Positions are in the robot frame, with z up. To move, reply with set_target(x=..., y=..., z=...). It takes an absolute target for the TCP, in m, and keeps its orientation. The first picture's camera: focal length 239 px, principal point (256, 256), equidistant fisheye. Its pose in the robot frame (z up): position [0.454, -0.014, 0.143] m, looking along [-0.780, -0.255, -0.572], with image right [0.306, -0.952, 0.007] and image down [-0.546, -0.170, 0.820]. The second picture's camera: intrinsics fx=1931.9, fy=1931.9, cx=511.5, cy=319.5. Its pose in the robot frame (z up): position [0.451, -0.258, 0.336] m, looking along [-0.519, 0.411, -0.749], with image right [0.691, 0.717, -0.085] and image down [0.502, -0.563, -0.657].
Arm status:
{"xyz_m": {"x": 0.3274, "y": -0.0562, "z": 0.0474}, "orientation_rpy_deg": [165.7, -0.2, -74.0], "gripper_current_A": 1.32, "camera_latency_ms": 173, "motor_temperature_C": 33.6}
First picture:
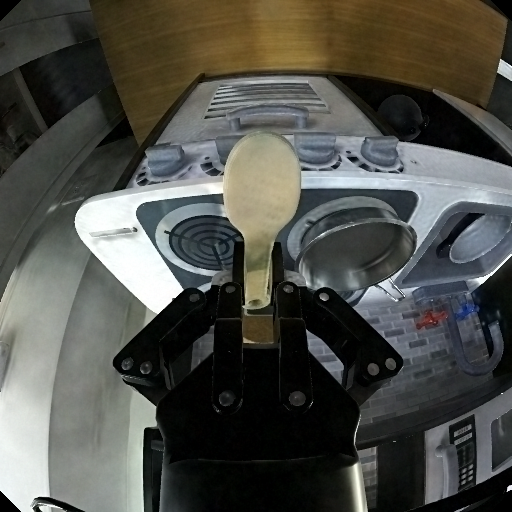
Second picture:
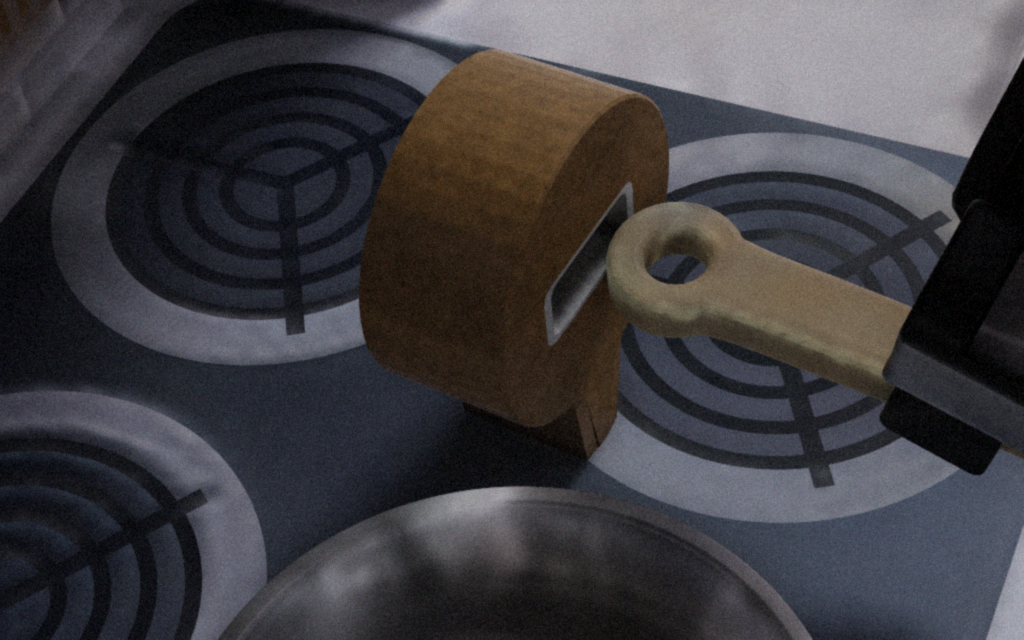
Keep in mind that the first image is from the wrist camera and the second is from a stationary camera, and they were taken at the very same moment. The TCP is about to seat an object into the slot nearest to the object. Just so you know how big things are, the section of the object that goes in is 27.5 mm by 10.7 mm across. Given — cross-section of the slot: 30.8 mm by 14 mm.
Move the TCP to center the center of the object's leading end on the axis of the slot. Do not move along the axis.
set_target(x=0.3297, y=-0.0643, z=0.0497)
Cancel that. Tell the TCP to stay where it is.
set_target(x=0.3274, y=-0.0562, z=0.0474)
